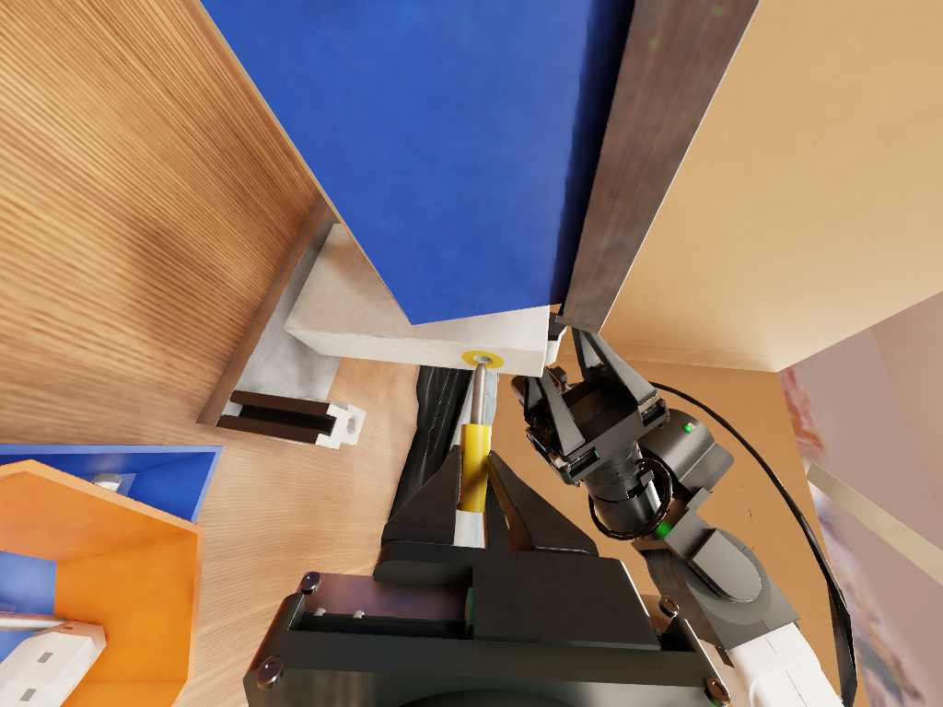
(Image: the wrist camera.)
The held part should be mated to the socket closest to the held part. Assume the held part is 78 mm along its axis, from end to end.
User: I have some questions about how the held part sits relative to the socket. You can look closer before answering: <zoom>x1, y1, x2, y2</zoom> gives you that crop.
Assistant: <zoom>430, 330, 530, 430</zoom>
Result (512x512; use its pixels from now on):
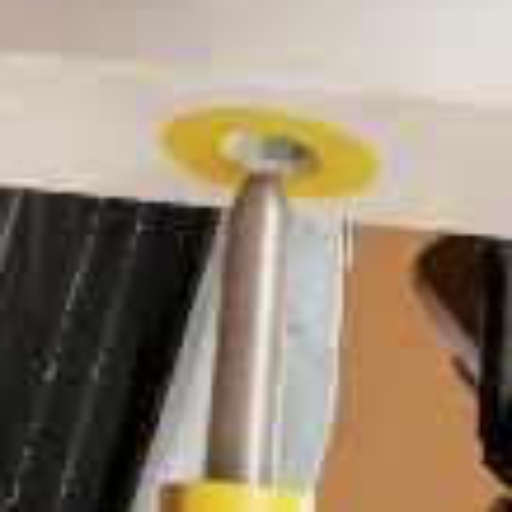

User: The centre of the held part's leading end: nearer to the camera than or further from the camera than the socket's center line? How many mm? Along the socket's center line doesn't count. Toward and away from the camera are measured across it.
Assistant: 0.1 mm nearer

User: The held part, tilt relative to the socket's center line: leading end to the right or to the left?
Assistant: Left

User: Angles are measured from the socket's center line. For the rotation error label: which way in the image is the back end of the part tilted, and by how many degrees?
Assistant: Right, 4°

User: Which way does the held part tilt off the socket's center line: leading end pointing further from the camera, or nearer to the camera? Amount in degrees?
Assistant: 3° nearer
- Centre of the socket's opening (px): (269, 154)
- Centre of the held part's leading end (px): (264, 176)
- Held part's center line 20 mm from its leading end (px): (250, 344)
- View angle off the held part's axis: 72°
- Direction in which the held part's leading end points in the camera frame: [0.09, -0.94, 0.34]
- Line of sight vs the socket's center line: 68°
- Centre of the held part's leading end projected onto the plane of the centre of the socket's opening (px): (267, 154)
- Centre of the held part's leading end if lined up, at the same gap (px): (265, 177)
